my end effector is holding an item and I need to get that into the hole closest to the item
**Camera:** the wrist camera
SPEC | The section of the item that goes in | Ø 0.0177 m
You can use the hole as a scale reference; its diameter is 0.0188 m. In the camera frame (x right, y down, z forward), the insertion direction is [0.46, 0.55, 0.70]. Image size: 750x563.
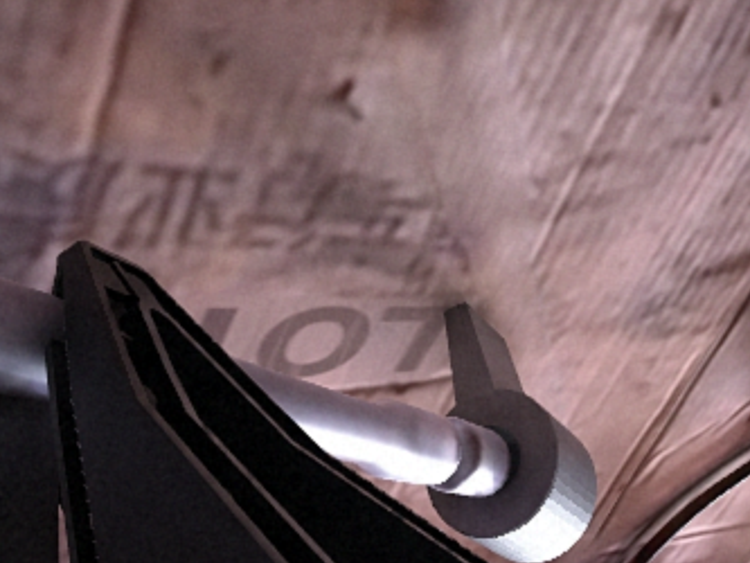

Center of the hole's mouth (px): (489, 459)
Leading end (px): (480, 462)
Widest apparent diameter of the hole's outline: 70 px
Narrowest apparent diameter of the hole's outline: 59 px
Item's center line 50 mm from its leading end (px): (414, 444)
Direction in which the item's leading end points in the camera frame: [0.34, 0.39, 0.86]
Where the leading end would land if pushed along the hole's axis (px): (485, 465)

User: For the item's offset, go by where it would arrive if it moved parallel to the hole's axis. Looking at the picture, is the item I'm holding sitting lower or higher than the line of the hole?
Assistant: lower

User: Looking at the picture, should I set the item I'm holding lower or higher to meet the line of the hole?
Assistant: higher

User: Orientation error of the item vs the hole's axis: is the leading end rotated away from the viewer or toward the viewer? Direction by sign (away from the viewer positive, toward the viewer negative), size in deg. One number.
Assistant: +14

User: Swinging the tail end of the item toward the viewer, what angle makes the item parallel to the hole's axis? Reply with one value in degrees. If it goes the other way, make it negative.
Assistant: -14

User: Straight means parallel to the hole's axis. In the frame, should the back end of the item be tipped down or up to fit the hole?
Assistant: up

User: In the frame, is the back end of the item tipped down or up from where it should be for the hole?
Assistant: down
